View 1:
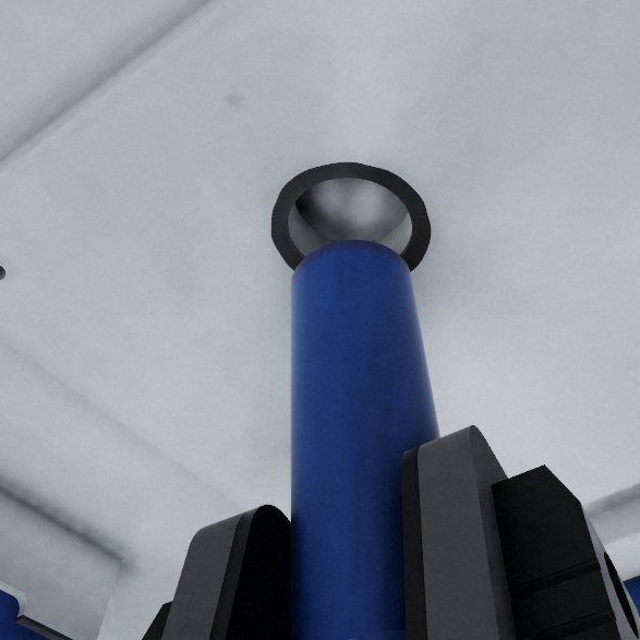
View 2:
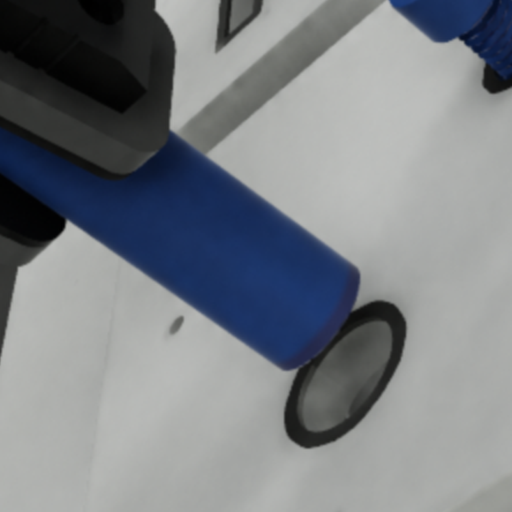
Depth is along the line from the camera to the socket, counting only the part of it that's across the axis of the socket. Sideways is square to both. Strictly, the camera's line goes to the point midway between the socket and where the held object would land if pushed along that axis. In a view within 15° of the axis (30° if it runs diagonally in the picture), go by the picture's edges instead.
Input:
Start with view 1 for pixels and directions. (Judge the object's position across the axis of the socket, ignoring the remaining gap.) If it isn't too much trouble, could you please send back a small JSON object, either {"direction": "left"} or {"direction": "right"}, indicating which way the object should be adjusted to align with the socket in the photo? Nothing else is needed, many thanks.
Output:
{"direction": "left"}
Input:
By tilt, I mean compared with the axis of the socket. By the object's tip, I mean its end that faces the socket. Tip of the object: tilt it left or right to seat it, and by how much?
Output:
Right by 6.7°
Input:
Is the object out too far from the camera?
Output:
Yes
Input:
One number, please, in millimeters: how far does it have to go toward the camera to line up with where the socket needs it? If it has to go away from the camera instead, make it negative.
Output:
+4 mm
